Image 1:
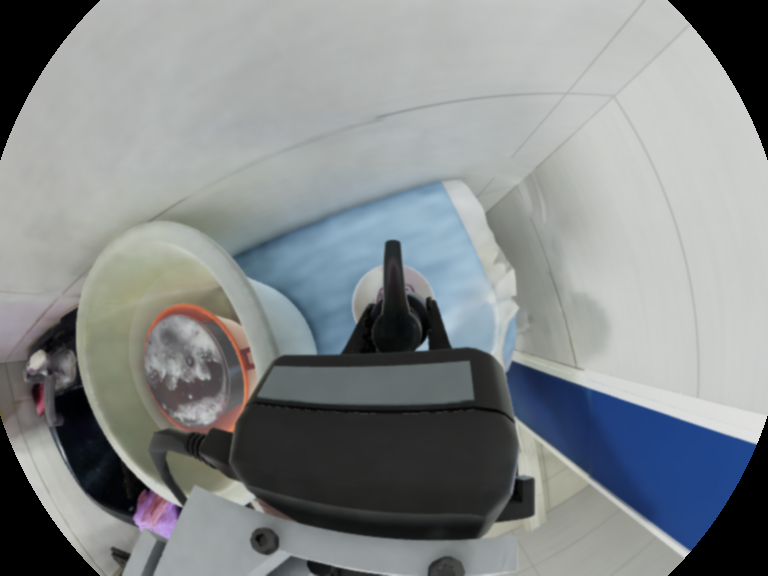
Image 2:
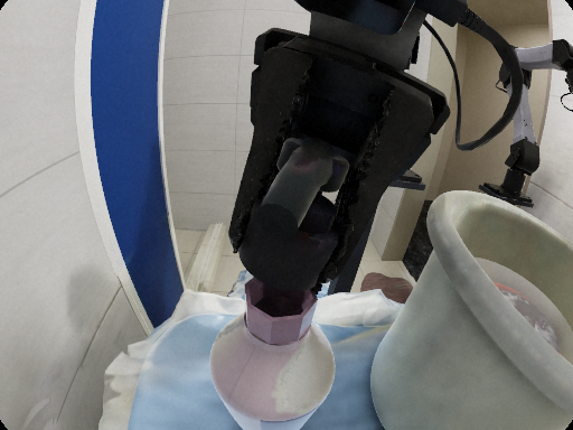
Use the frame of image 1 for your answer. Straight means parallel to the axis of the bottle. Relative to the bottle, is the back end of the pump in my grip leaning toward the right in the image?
No

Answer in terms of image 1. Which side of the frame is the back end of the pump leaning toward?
Left

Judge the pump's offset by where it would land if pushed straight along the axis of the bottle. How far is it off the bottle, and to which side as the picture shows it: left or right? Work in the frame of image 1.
3.3 mm to the right

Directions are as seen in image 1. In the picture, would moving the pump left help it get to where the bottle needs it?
Yes

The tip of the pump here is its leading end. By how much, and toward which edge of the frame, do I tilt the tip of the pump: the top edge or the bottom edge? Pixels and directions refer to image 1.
6° toward the bottom edge

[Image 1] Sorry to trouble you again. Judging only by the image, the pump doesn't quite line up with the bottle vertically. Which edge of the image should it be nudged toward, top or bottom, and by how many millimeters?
Top, 8.8 mm

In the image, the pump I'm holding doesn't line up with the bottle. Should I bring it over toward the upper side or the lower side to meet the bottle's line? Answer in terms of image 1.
upper

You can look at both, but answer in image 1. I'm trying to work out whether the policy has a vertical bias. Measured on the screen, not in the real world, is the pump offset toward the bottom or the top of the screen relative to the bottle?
Bottom
